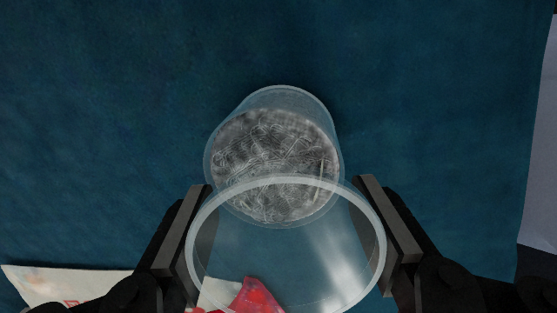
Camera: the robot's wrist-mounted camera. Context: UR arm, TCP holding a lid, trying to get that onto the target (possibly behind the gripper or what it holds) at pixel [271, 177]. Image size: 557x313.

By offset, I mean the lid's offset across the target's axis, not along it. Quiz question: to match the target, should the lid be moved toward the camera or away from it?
Toward it
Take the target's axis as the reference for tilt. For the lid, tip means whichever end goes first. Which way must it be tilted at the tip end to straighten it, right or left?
right
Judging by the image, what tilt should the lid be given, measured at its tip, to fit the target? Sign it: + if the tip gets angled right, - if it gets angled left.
6°
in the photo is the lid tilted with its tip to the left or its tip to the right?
left
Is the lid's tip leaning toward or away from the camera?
It's leaning away from the camera.
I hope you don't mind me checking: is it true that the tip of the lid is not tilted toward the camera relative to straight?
Yes
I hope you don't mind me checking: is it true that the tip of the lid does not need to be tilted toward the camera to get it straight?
No
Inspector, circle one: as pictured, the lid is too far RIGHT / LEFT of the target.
Right
